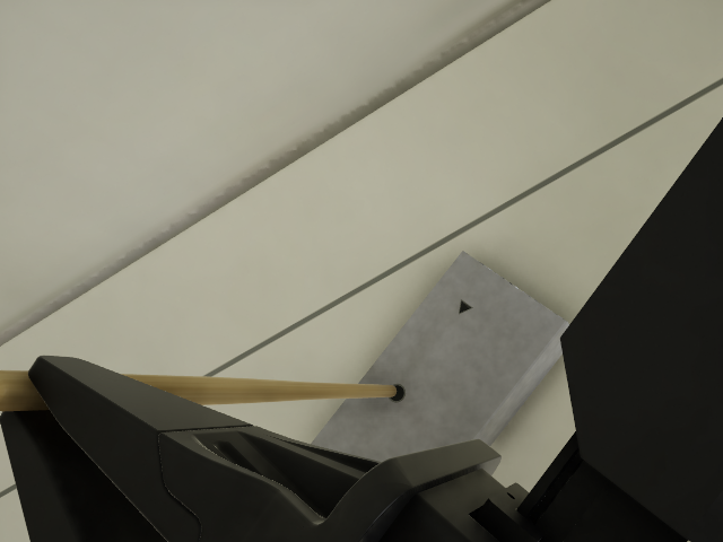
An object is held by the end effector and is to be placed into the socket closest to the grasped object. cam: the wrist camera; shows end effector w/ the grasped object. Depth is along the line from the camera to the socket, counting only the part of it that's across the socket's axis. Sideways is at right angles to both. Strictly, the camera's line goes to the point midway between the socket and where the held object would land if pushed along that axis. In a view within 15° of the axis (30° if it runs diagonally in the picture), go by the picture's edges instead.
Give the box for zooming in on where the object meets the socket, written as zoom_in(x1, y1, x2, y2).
zoom_in(350, 320, 470, 440)
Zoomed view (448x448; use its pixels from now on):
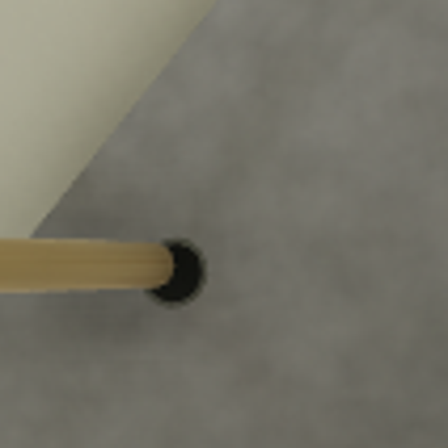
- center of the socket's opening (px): (173, 272)
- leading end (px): (154, 265)
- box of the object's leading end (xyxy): [133, 242, 175, 287]
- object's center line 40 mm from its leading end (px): (18, 264)
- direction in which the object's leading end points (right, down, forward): [0.37, 0.15, 0.92]
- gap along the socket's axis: 2 mm
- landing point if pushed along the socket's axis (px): (161, 268)
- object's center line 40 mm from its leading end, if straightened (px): (15, 191)
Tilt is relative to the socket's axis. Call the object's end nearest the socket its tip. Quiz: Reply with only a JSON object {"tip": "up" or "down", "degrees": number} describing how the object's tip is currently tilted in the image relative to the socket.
{"tip": "up", "degrees": 8.9}
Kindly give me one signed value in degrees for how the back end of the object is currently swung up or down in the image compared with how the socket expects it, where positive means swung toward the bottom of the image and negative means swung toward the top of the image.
+8.9°
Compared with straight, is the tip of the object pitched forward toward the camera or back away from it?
The tip is pitched back away from the camera.
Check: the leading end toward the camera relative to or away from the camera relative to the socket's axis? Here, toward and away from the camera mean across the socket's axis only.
away
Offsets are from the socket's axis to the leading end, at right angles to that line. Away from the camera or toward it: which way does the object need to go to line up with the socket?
toward
